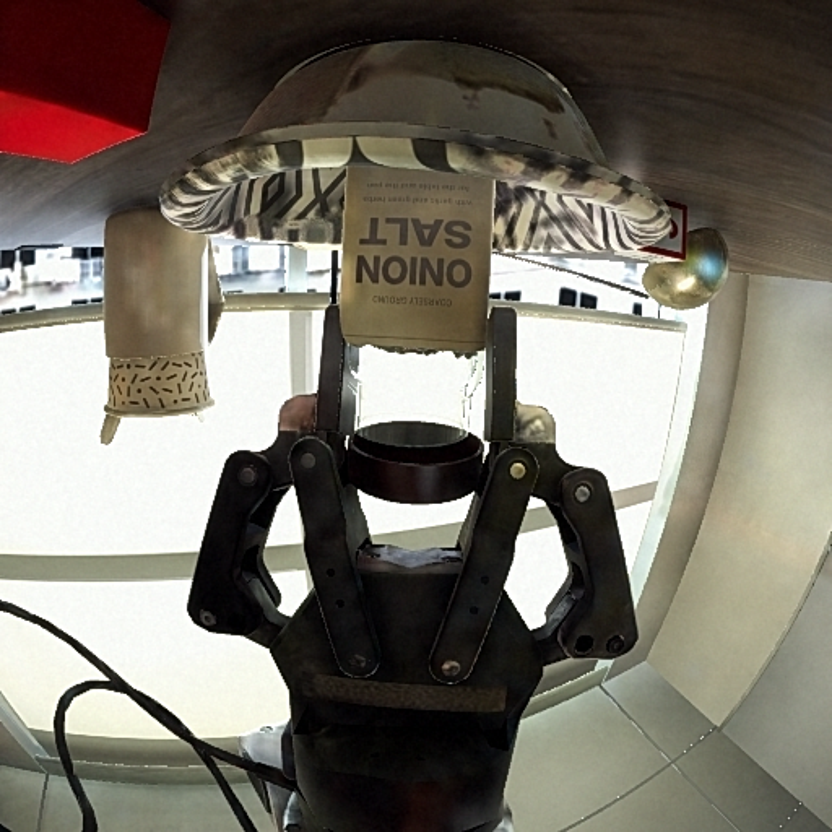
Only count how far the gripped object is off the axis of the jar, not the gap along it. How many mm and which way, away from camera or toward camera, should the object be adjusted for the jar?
5.4 mm away from the camera.
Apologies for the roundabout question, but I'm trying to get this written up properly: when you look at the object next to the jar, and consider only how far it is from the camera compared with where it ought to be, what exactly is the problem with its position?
It's too close to the camera
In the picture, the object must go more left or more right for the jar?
More left
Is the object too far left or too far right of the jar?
right
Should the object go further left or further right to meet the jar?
left
